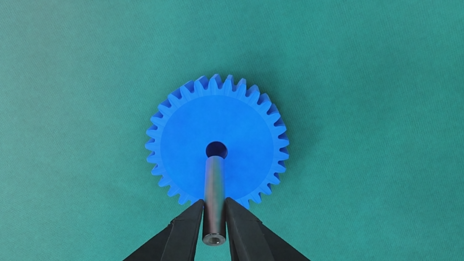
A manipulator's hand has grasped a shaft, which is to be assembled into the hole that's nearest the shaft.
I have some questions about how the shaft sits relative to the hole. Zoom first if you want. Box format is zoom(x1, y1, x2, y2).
zoom(170, 130, 280, 240)
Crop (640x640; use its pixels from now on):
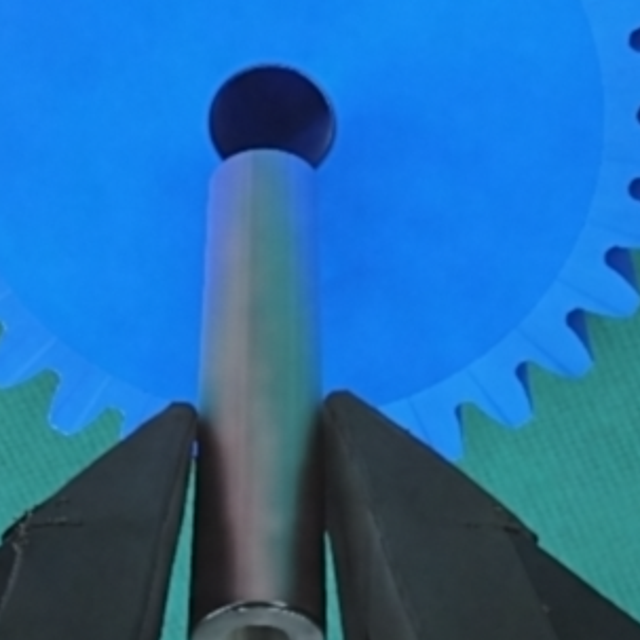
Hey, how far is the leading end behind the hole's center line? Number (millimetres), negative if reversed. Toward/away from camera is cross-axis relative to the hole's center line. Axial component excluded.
+2
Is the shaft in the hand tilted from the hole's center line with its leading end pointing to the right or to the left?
left
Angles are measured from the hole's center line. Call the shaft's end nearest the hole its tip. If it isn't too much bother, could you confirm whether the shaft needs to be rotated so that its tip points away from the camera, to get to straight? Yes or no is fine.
Yes
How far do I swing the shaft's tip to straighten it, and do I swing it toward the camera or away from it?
23°, away from the camera
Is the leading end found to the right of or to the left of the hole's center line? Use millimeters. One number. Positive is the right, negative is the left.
+1
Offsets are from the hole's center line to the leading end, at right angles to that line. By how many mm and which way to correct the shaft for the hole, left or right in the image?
1 mm left
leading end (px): (264, 185)
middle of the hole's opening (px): (271, 124)
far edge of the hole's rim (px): (258, 179)
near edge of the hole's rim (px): (285, 69)
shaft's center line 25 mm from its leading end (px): (261, 373)
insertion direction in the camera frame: [0.04, -0.28, 0.96]
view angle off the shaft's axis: 47°
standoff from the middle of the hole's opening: 13 mm
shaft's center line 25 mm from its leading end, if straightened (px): (240, 286)
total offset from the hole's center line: 2 mm
